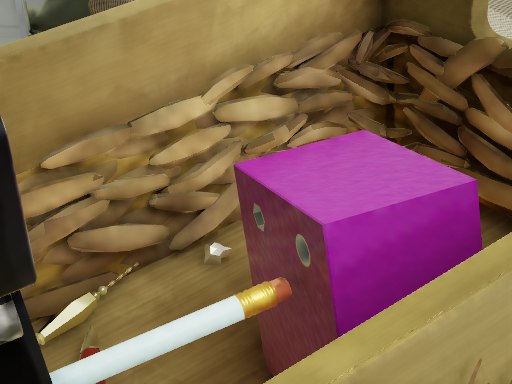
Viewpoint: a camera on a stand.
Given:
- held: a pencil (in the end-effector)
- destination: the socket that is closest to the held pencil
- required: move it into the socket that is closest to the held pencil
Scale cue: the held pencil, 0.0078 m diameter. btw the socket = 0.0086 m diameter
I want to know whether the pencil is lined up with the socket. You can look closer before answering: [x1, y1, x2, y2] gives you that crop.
[180, 200, 350, 370]
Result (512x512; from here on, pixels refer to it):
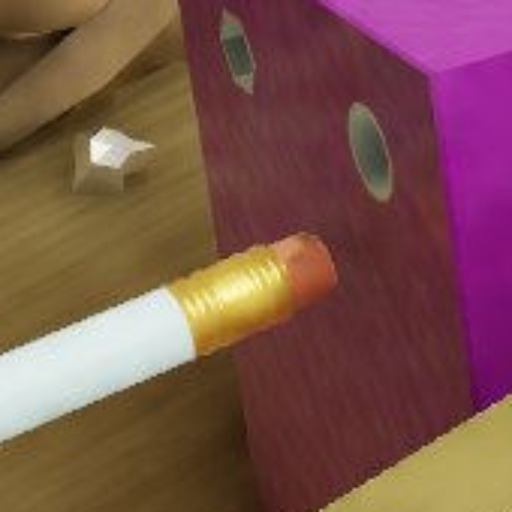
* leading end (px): [322, 261]

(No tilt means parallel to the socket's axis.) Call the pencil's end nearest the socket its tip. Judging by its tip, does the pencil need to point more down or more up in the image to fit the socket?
down
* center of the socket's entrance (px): [370, 152]
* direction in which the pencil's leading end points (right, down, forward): [0.88, -0.34, 0.33]
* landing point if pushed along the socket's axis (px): [380, 243]
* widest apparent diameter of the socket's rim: 90 px
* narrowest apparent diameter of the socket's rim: 30 px

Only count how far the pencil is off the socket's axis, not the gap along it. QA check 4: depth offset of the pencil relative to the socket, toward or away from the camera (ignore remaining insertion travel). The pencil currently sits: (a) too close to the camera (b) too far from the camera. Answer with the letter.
b
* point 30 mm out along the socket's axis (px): [79, 238]
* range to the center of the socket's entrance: 30.0 cm
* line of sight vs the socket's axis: 70°
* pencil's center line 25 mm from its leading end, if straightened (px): [81, 335]
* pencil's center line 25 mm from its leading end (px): [91, 359]
